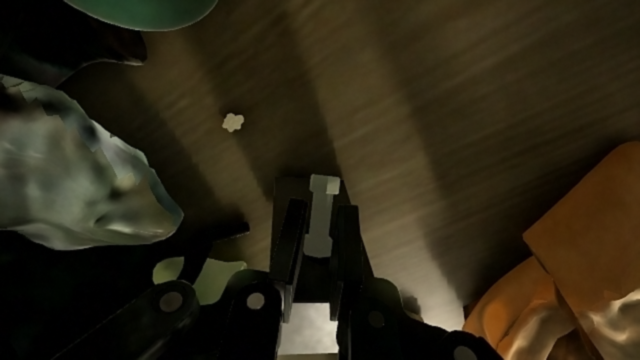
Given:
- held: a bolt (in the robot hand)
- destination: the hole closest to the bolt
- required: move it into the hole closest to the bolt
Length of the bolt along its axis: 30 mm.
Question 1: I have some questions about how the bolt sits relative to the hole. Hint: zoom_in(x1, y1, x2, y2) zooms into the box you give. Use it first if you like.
zoom_in(240, 160, 400, 320)
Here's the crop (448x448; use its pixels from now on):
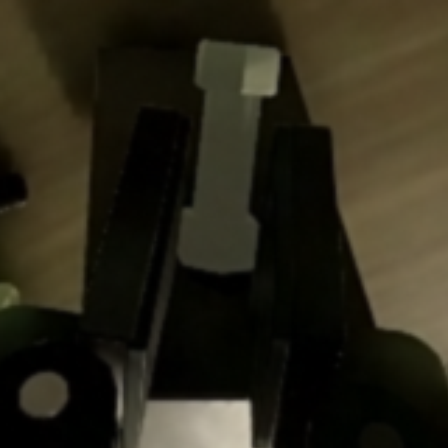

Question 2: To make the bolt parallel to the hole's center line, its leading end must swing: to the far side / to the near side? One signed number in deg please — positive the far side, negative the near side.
+30

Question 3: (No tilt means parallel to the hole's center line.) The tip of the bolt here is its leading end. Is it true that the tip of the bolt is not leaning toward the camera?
No

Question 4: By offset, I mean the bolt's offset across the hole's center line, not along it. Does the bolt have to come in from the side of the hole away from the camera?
No

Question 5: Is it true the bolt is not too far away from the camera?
Yes

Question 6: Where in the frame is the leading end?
(214, 262)

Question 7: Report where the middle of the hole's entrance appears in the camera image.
(225, 262)

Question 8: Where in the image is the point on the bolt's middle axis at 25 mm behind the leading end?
(235, 79)

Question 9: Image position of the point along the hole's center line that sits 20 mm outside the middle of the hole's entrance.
(244, 150)

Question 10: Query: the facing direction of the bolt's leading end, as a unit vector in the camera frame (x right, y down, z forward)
[-0.11, 0.99, 0.01]

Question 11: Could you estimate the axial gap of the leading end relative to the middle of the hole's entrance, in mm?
3.3 mm

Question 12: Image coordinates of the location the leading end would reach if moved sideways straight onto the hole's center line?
(228, 245)

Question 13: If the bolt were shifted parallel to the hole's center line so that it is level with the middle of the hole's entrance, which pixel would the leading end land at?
(211, 279)
